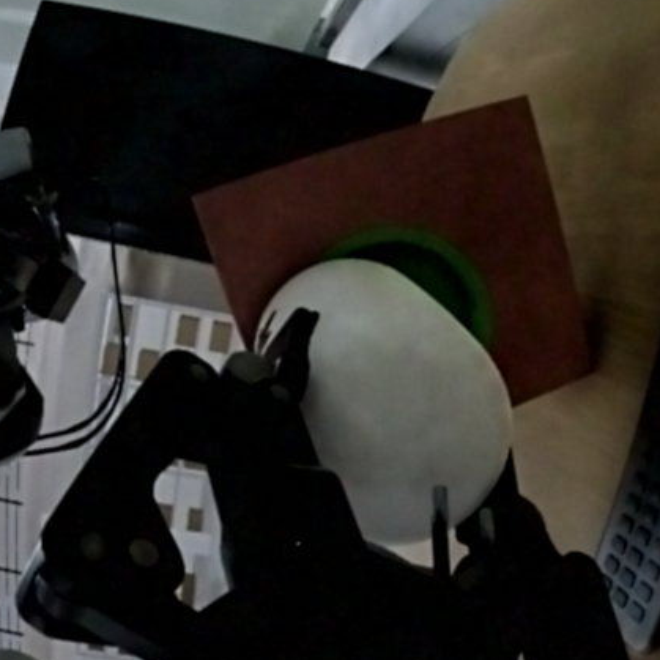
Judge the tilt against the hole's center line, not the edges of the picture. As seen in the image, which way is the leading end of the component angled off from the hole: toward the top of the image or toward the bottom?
top
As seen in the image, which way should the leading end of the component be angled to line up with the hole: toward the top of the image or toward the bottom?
bottom
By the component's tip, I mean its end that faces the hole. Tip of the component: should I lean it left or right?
Left.
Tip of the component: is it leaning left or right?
Right.
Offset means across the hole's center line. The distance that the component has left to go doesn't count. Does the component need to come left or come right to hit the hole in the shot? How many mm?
Right, 18.7 mm
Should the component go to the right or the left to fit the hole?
It should go to the right.
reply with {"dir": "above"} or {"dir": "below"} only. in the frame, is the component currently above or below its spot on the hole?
{"dir": "below"}
